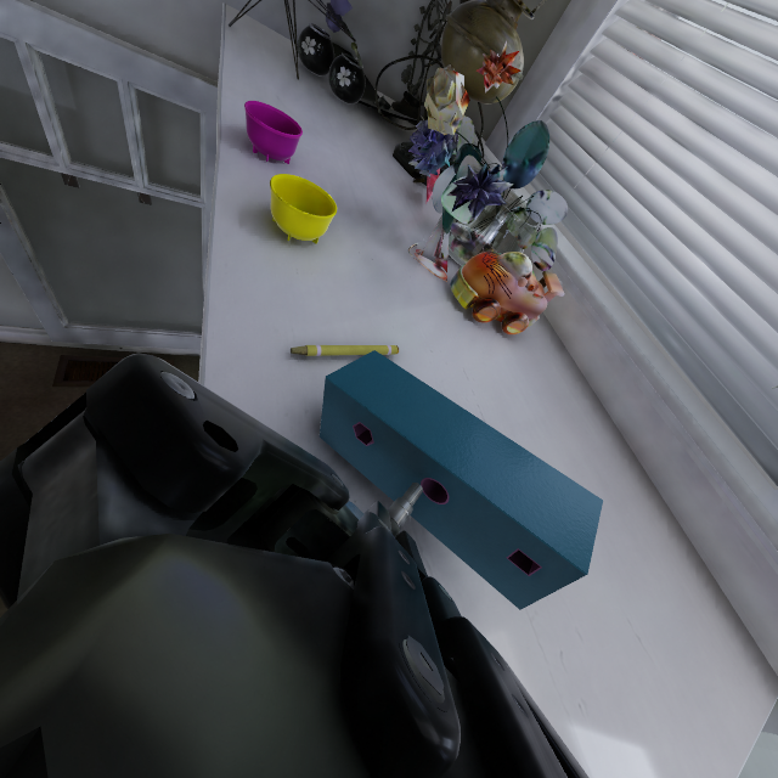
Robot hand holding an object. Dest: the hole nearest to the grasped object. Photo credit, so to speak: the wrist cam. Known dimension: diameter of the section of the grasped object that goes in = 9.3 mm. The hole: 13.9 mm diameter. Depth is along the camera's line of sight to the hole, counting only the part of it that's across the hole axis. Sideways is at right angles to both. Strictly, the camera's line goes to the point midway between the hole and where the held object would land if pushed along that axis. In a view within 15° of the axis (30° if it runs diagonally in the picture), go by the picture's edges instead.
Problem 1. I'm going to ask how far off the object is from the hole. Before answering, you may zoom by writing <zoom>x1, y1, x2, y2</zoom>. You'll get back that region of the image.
<zoom>350, 410, 480, 540</zoom>
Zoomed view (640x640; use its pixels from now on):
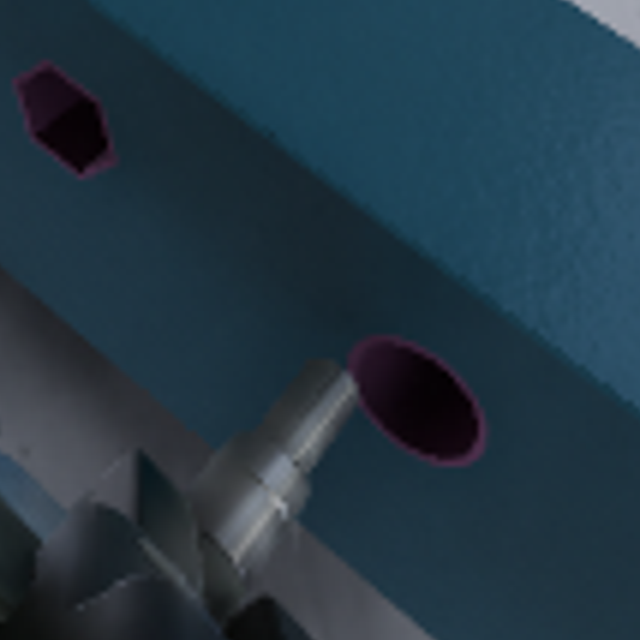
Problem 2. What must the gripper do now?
Swing the object's rear end 3° left and 4° toward the camera, pivoting on its leading end. Shift the object 7.0 mm right and 2.1 mm away from the camera. Then guide it straight in.
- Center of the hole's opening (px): (415, 401)
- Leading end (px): (334, 380)
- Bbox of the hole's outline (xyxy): [355, 343, 478, 459]
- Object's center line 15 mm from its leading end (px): (246, 499)
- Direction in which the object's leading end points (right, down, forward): [0.59, -0.51, 0.63]
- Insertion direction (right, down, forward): [0.61, -0.43, 0.67]
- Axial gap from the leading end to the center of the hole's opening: 5.9 mm
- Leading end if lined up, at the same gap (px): (383, 441)
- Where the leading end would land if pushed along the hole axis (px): (367, 341)
